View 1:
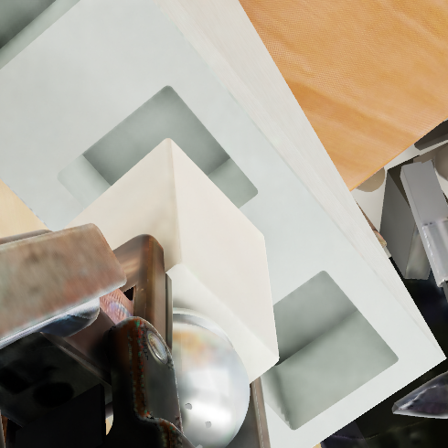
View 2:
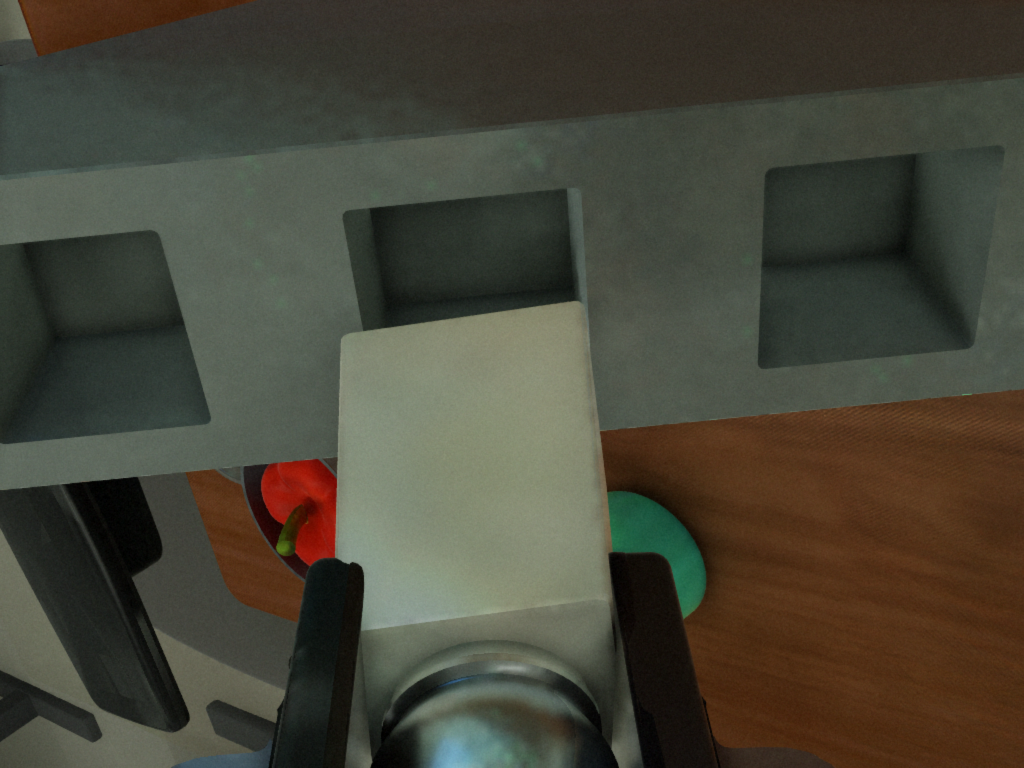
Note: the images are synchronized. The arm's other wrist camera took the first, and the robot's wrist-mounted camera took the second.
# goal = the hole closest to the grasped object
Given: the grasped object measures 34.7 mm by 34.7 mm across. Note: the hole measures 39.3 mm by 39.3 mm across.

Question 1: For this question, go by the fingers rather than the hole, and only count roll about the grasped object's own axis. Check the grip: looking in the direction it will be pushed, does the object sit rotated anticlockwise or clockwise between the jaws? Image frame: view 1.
It sits rotated anticlockwise between the jaws.
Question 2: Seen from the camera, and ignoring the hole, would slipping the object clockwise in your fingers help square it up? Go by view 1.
Yes
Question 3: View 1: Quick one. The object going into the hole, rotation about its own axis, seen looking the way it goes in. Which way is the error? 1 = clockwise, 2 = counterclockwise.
2
